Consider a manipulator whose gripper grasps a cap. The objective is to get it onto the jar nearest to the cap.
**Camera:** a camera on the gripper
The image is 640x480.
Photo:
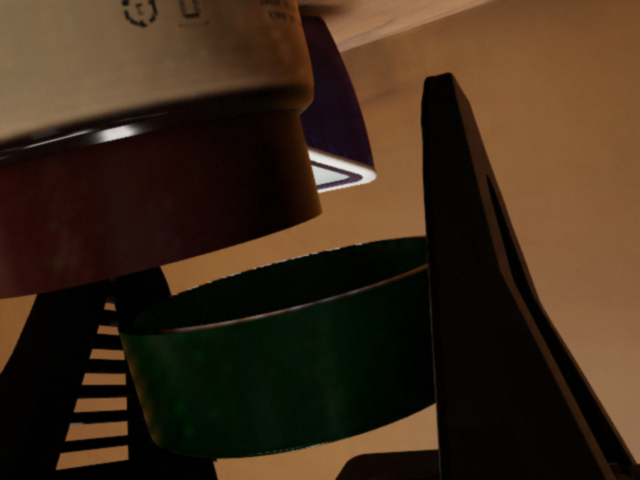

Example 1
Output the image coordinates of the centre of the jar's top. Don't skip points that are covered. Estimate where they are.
(163, 249)
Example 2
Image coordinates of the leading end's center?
(292, 276)
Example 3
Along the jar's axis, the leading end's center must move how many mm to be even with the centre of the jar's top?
11.0 mm
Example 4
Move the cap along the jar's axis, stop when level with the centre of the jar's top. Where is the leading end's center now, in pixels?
(278, 220)
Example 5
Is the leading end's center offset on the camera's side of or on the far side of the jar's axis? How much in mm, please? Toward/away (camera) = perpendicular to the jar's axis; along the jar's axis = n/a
1.4 mm to the far side
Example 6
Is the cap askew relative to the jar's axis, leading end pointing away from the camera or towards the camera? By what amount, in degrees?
1° away
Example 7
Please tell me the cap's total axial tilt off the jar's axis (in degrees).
1
